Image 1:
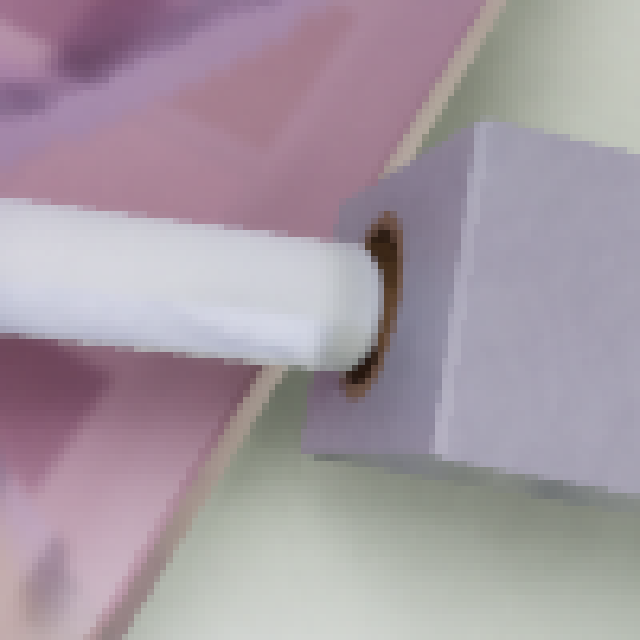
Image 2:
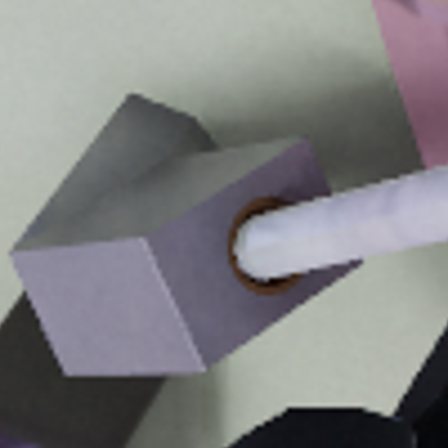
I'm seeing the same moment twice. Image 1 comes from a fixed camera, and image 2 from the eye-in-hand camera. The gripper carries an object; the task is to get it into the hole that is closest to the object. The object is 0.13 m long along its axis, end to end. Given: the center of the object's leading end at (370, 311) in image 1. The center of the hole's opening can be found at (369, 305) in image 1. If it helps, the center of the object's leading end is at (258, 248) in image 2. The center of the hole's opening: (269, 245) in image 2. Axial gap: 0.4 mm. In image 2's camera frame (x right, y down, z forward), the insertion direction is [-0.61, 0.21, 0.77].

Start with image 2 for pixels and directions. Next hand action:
Swing the object's tail end 4.0° toward the bottom of the picture, pivoting on its leading end. Move the object 1.8 mm further from the camera. Then slide it straight in.
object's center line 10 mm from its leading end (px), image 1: (199, 290)
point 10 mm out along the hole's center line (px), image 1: (204, 272)
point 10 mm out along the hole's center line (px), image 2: (316, 240)
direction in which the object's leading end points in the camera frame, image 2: [-0.58, 0.28, 0.77]
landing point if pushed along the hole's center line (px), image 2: (256, 248)
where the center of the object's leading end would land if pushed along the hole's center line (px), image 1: (376, 312)
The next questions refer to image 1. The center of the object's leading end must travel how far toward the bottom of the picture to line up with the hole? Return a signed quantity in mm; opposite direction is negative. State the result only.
-0.3
